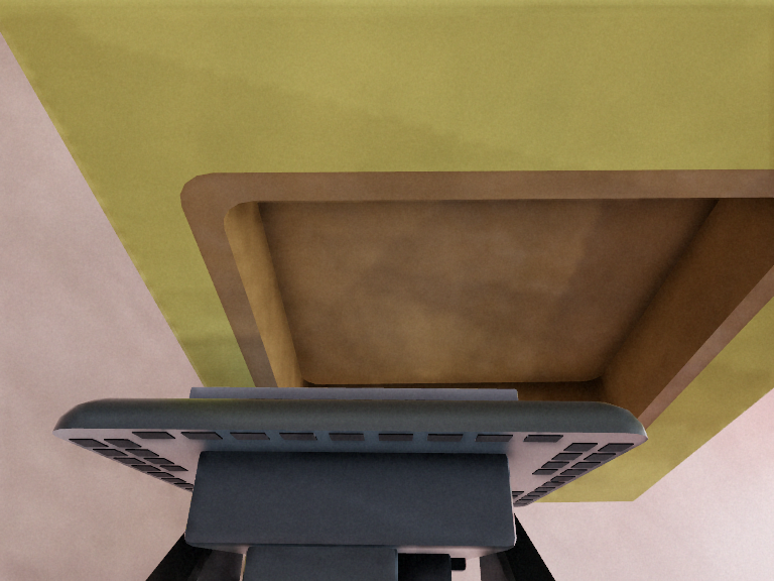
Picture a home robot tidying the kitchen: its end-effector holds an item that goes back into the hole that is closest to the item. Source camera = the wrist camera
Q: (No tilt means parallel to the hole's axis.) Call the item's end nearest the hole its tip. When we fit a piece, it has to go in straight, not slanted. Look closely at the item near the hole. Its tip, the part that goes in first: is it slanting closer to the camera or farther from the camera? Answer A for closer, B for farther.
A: A
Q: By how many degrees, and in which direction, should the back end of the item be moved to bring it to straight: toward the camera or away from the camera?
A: 9°, toward the camera
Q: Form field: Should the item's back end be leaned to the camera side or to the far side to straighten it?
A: The back end should be leaned 9° to the camera side.
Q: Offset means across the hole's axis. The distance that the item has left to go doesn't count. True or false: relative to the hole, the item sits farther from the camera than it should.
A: True
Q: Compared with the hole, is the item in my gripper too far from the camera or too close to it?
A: It's too far from the camera.
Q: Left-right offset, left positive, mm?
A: 25 mm
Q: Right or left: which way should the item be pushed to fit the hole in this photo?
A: It should be pushed to the right.
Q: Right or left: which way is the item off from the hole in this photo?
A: It's off to the left.
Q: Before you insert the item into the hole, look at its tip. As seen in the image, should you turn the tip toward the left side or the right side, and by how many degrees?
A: The left side, 2 degrees
